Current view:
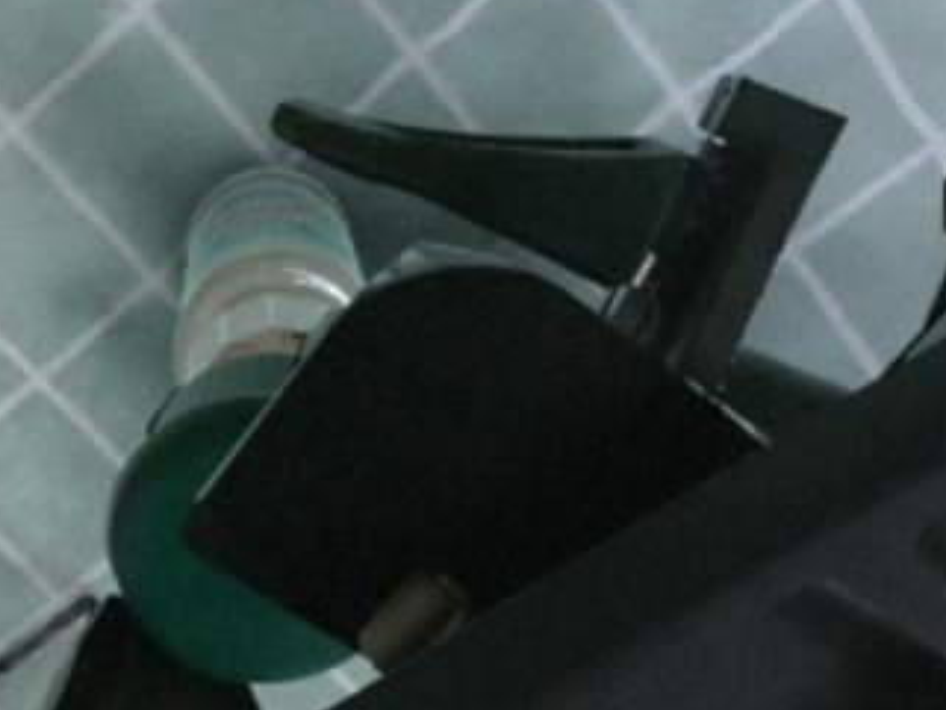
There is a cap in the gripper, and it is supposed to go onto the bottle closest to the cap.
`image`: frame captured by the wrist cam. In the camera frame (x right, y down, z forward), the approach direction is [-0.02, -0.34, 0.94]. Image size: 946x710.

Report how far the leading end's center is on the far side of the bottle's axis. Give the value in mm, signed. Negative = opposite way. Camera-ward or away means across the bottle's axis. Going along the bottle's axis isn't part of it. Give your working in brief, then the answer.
Leading end at [272, 469], bottle at [282, 417]
Gap along the axis ≈ 21.2 mm
Pushed straight on, it lands at [268, 406]
Its miss has a component of 12.3 px toward the camera
Scale that way ≈ 6.04 px/mm
Offset = 12.3 / 6.04 = 2.0 mm
Final answer: -2.0
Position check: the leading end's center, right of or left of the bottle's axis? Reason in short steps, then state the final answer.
Leading end at [272, 469], bottle at [282, 417]
Gap along the axis ≈ 21.2 mm
Pushed straight on, it lands at [268, 406]
Its miss has a component of 13.4 px left
Scale that way ≈ 6.59 px/mm
Offset = 13.4 / 6.59 = 2.0 mm
Final answer: left
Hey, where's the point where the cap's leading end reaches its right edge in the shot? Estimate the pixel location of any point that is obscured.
[397, 462]
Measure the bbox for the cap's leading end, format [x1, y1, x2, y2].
[149, 352, 396, 578]
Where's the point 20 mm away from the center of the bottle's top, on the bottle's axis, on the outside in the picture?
[288, 477]
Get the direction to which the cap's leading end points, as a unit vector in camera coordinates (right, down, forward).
[0.05, -0.31, 0.95]
